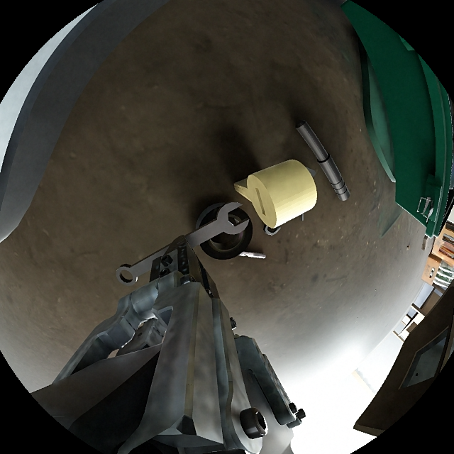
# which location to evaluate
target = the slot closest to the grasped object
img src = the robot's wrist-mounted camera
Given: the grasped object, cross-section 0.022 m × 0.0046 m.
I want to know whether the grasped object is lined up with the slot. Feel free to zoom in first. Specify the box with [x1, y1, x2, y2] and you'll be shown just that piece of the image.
[160, 170, 310, 320]
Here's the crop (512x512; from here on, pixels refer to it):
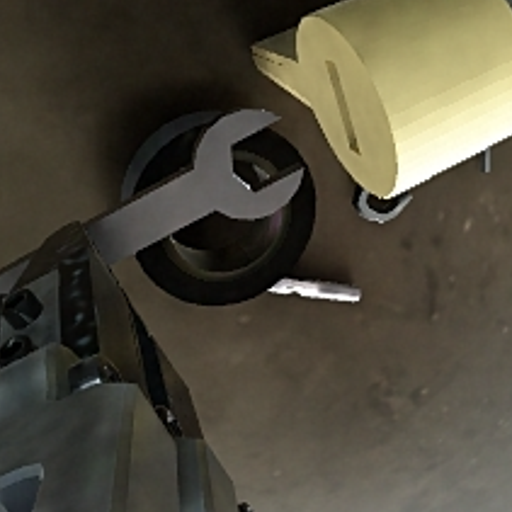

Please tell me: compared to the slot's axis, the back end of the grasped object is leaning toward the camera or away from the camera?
Away

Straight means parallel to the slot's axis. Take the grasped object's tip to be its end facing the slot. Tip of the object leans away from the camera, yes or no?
No

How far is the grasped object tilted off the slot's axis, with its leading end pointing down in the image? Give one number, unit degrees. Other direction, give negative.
-3

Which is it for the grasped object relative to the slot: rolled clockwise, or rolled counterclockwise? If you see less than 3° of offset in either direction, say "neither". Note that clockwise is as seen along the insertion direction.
Counterclockwise

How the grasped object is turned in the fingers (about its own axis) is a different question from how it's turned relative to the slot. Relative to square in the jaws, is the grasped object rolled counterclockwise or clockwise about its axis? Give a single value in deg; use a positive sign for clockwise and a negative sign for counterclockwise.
-10

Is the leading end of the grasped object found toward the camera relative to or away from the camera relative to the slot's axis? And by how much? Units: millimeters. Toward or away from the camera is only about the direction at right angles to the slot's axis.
8.5 mm toward

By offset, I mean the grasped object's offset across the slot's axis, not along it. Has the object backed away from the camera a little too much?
No
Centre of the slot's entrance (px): (343, 108)
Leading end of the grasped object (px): (290, 140)
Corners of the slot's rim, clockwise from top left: (324, 58), (335, 63), (361, 156), (350, 149)
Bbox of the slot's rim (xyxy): [324, 58, 361, 156]
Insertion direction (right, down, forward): [0.90, -0.42, 0.11]
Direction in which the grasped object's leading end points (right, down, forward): [0.88, -0.47, 0.03]

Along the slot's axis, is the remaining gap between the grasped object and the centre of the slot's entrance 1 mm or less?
No
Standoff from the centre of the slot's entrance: 16.1 mm
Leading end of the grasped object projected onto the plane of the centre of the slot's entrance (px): (358, 109)
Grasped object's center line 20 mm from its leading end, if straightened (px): (198, 182)
